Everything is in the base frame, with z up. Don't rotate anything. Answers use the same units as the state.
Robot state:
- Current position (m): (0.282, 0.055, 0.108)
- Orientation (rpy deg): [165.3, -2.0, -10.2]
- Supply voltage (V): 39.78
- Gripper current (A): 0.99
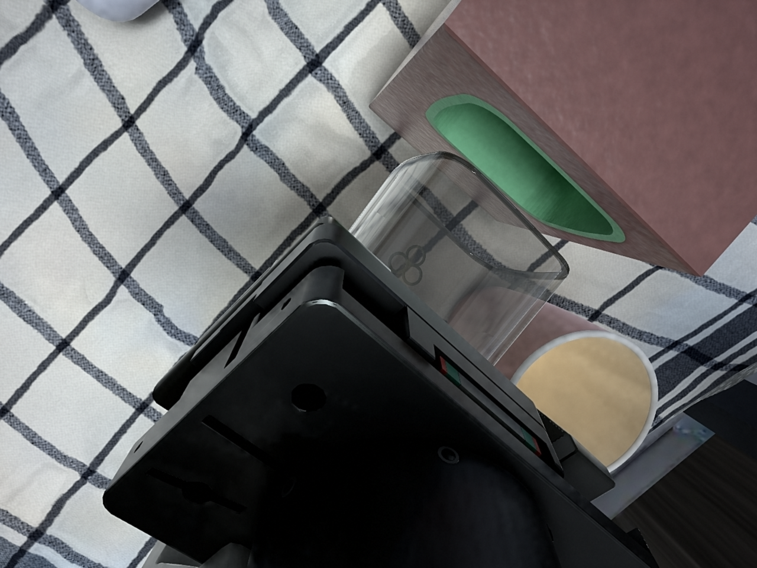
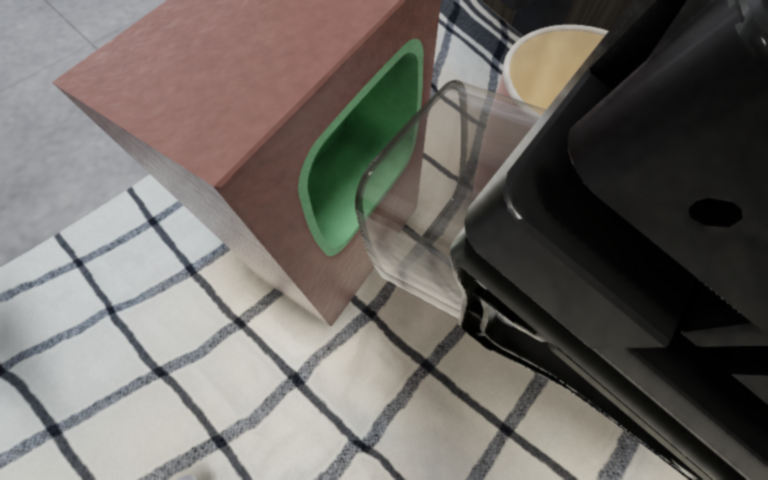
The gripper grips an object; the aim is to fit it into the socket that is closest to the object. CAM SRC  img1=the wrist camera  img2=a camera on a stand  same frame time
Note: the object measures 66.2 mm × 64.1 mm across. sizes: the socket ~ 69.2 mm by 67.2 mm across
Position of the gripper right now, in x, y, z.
(0.282, 0.055, 0.108)
